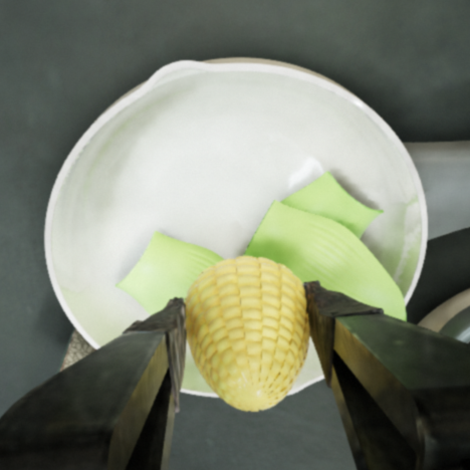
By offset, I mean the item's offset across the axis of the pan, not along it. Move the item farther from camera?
No

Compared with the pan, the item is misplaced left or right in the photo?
Right

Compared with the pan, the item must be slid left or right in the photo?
Left

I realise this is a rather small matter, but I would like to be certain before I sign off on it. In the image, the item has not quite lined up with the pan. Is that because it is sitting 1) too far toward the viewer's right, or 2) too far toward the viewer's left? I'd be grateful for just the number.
1
